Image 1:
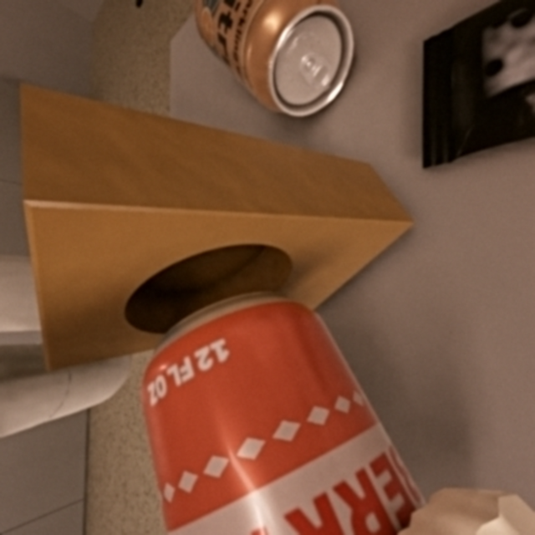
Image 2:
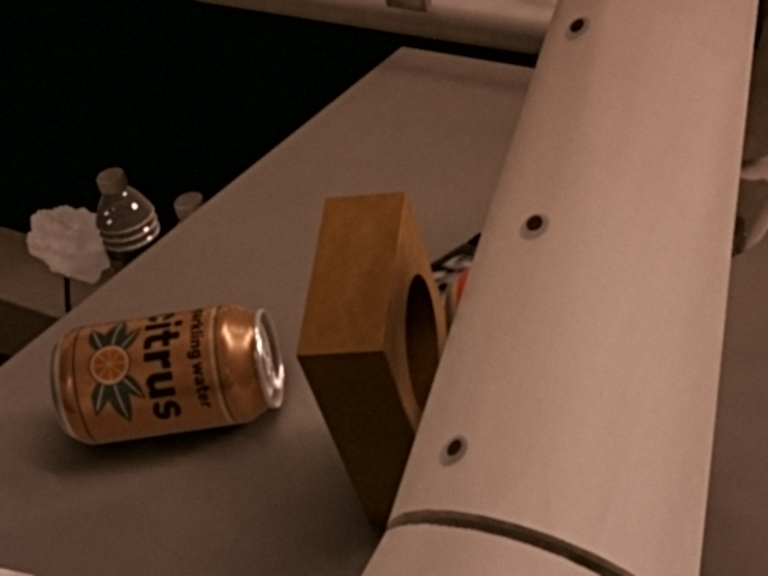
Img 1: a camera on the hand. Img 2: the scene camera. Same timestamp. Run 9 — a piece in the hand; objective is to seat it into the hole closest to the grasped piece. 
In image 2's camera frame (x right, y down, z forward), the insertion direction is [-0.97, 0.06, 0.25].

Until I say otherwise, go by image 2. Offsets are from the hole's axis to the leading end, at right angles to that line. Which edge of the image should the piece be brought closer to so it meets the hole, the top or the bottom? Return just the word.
bottom
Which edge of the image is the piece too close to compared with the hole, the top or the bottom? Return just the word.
top
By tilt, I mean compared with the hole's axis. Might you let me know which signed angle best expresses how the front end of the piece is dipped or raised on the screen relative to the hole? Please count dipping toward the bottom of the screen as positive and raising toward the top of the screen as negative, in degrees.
+4°
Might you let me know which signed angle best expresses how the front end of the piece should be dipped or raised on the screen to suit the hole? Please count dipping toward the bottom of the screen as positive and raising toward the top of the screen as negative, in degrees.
-4°
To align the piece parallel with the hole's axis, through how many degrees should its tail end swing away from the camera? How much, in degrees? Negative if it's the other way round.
-2
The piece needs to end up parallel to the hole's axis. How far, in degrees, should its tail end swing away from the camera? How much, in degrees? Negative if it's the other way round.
-2
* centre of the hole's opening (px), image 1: x=215, y=295
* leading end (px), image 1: x=228, y=332
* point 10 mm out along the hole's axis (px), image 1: x=223, y=318
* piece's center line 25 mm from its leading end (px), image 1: x=253, y=399
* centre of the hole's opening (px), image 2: x=422, y=343
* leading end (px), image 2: x=455, y=339
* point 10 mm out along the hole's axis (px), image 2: x=443, y=342
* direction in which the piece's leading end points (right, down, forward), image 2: [-0.97, 0.13, 0.21]
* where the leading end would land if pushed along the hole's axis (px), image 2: x=422, y=340
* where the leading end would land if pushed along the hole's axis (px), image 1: x=215, y=294
